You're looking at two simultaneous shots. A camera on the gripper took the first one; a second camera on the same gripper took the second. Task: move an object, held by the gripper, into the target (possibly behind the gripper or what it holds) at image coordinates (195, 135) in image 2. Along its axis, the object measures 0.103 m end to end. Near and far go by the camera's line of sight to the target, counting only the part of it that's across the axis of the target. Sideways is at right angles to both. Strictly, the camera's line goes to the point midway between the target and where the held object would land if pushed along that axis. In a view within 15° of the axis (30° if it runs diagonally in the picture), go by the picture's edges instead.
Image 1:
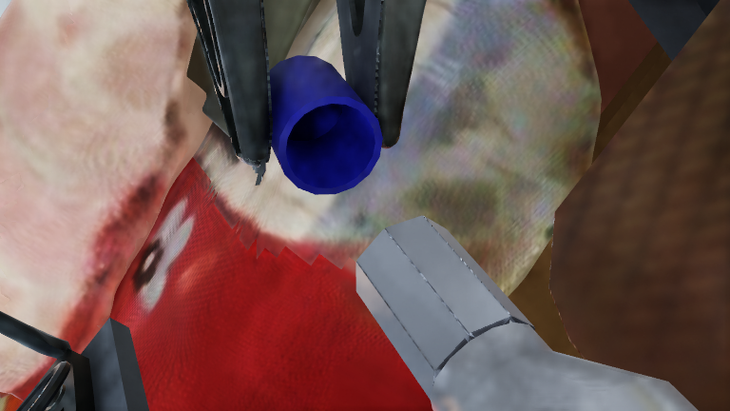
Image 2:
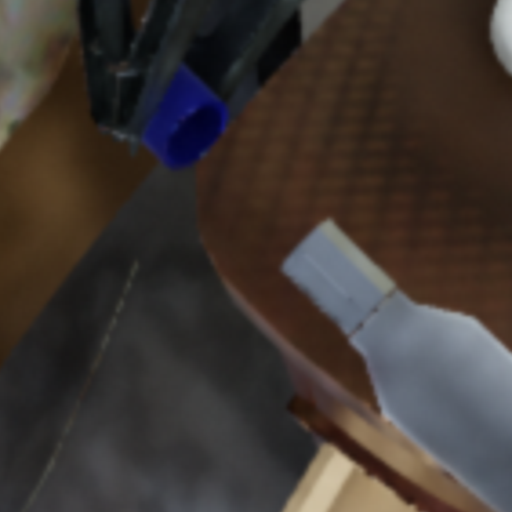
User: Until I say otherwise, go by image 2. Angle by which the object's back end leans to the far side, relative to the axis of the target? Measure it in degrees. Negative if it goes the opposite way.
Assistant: 13
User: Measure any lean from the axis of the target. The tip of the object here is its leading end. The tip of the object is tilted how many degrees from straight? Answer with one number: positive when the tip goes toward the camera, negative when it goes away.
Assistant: +13°
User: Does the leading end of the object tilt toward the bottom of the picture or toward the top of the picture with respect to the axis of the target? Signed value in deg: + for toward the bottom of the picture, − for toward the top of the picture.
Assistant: -2
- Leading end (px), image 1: (401, 260)
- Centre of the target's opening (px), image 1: (330, 147)
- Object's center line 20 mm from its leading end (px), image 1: (493, 375)
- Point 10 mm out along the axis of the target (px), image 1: (347, 173)
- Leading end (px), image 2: (305, 244)
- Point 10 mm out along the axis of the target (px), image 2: (224, 165)
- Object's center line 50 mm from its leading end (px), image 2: (492, 421)
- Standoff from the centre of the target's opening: 34 mm
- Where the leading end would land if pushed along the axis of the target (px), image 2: (194, 136)
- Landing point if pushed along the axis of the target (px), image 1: (331, 148)
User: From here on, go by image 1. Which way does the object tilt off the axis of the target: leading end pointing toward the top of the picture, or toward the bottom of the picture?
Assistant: Up
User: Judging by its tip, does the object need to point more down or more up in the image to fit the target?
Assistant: down
